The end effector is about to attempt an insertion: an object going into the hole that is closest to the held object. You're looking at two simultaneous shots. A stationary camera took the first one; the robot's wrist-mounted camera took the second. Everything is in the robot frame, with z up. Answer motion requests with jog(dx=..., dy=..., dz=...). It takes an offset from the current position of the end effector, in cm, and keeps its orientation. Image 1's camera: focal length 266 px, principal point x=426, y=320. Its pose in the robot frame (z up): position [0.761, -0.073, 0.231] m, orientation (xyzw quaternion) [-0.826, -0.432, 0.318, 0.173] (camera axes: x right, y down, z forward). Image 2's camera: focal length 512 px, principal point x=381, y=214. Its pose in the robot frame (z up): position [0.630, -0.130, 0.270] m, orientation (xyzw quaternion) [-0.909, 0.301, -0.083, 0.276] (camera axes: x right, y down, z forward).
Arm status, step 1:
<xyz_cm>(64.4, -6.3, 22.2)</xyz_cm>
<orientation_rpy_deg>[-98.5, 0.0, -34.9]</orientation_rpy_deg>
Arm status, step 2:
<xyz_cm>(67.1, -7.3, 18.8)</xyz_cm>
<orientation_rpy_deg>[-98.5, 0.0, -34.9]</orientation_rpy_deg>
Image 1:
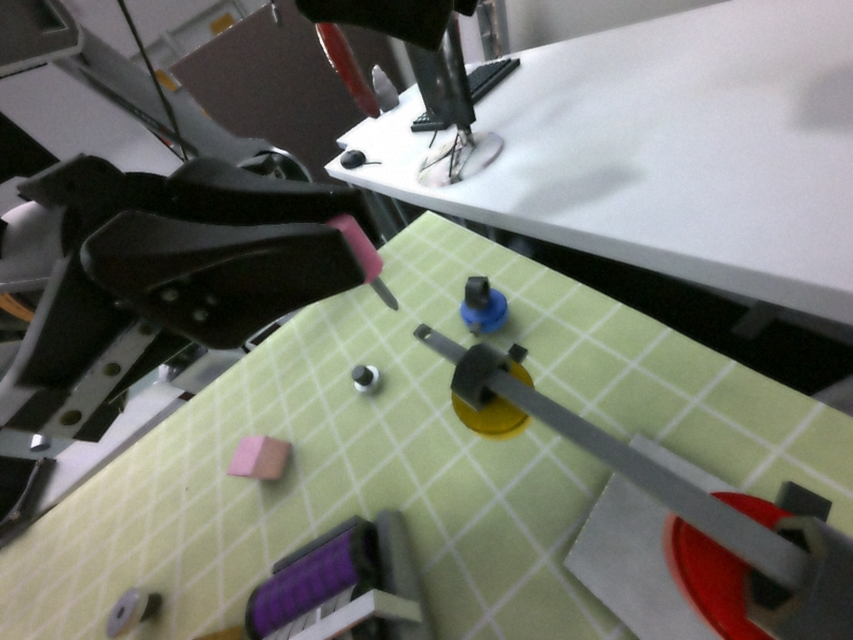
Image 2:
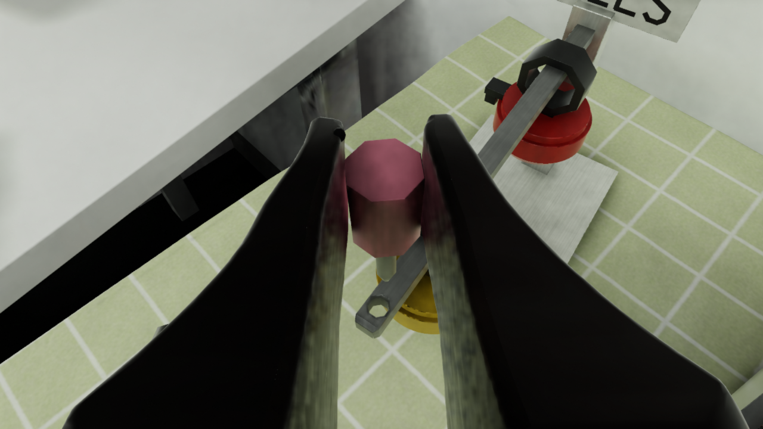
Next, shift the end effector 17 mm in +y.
jog(dx=0.0, dy=1.7, dz=0.0)
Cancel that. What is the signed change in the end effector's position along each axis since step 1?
(2.7, -1.0, -3.4)
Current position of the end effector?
(67.1, -7.3, 18.8)
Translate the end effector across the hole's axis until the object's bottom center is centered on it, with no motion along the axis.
jog(dx=0.0, dy=0.4, dz=0.0)
